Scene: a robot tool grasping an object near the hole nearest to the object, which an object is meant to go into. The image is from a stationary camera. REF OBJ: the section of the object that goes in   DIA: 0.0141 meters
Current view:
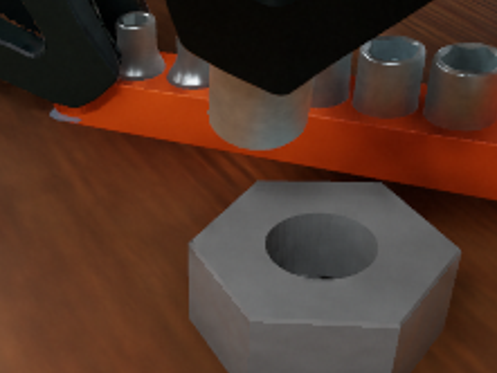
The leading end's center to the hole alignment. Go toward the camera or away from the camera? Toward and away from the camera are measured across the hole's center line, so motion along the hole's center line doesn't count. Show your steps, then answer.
Leading end at (257, 115), hole at (321, 244)
Gap along the axis ≈ 19.1 mm
Pushed straight in, it lands at (252, 224)
Its miss has a component of 17.0 px away from the camera
Scale that way ≈ 4.0 px/mm
Offset = 17.0 / 4.0 = 4.2 mm
So: Toward

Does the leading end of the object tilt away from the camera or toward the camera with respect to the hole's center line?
Away
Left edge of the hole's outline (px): (264, 241)
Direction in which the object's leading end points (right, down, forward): [0.10, 0.52, 0.85]
